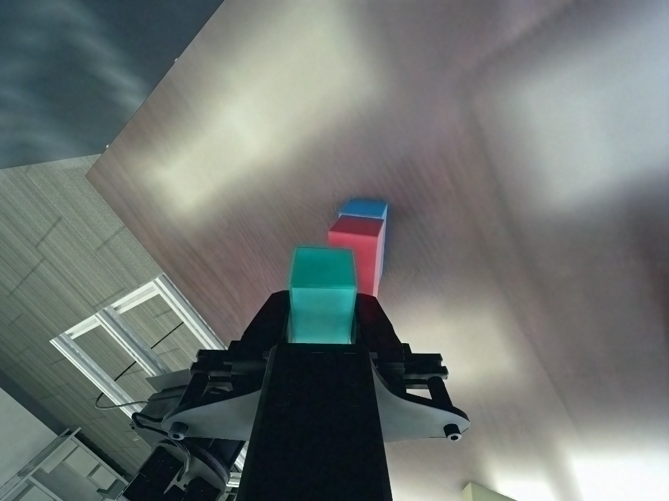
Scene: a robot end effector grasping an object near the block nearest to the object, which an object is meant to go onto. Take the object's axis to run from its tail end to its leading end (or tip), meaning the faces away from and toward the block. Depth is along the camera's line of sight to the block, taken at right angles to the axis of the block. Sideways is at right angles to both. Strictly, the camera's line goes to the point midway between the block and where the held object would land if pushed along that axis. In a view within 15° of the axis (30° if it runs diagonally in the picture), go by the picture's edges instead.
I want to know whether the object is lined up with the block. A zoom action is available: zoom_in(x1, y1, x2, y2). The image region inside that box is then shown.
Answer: zoom_in(230, 200, 400, 370)
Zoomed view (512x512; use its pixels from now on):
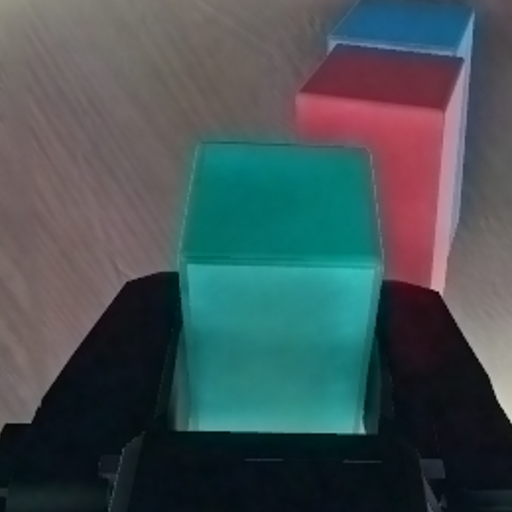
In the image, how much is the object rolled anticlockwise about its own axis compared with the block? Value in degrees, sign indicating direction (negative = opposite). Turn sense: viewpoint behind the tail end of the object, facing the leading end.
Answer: -4
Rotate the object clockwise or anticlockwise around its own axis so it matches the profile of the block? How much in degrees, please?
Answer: 4 degrees anticlockwise
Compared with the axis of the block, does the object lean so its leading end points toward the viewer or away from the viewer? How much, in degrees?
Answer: 3 degrees toward
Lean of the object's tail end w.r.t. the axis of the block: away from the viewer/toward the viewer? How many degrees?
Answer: 3 degrees away
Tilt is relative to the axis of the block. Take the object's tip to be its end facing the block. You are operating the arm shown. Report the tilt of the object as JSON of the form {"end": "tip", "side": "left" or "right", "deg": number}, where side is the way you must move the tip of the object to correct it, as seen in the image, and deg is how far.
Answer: {"end": "tip", "side": "right", "deg": 21}
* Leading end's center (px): [281, 263]
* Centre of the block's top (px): [363, 236]
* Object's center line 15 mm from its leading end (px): [279, 326]
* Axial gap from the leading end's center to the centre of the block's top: 14.6 mm
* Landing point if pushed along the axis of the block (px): [304, 223]
